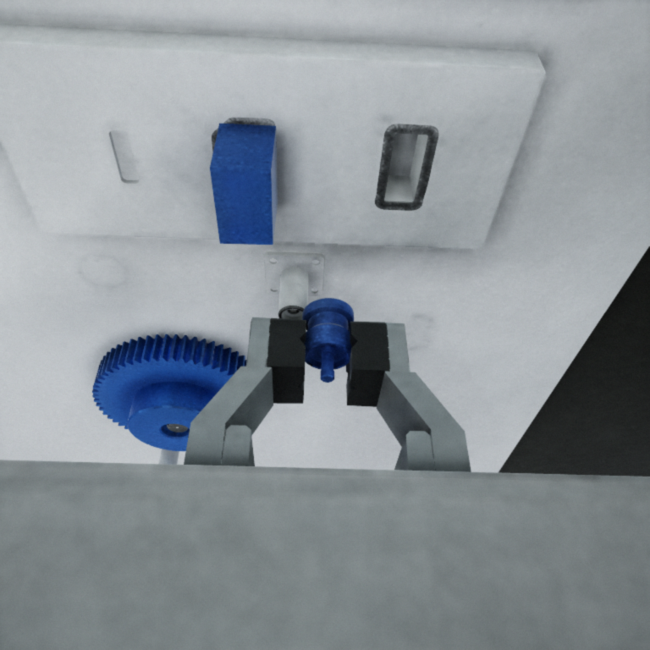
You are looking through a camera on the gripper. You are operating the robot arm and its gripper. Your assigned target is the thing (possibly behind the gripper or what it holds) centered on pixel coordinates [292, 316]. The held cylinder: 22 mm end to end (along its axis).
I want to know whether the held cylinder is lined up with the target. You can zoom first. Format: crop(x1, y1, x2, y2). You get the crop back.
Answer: crop(250, 250, 400, 400)
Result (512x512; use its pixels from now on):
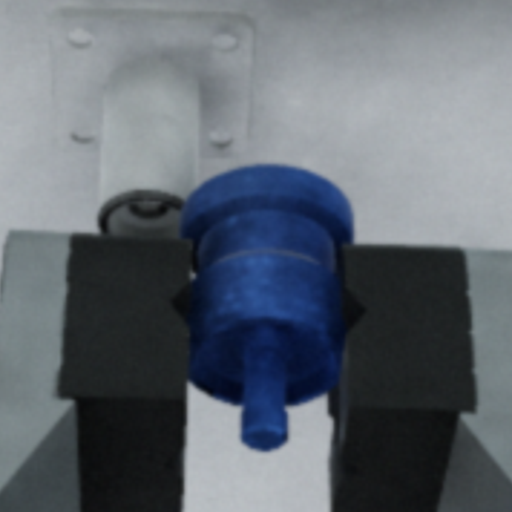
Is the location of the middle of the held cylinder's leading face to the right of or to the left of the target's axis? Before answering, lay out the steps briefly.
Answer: Leading end at (266, 216), target at (147, 227)
Gap along the axis ≈ 0.1 mm
Pushed straight on, it lands at (266, 215)
Its miss has a component of 118.9 px right
Scale that way ≈ 12.04 px/mm
Offset = 118.9 / 12.04 = 9.9 mm
=> Right
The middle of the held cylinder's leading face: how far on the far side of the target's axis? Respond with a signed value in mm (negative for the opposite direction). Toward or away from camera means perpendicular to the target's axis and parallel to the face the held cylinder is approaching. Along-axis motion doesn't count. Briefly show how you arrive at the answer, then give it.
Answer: Leading end at (266, 216), target at (147, 227)
Gap along the axis ≈ 0.1 mm
Pushed straight on, it lands at (266, 215)
Its miss has a component of 14.5 px to the near side
Scale that way ≈ 7.6 px/mm
Offset = 14.5 / 7.6 = 1.9 mm
=> -1.9
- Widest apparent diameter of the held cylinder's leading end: 174 px
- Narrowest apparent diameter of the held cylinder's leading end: 109 px
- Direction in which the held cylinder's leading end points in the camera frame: [0.00, -0.79, 0.62]
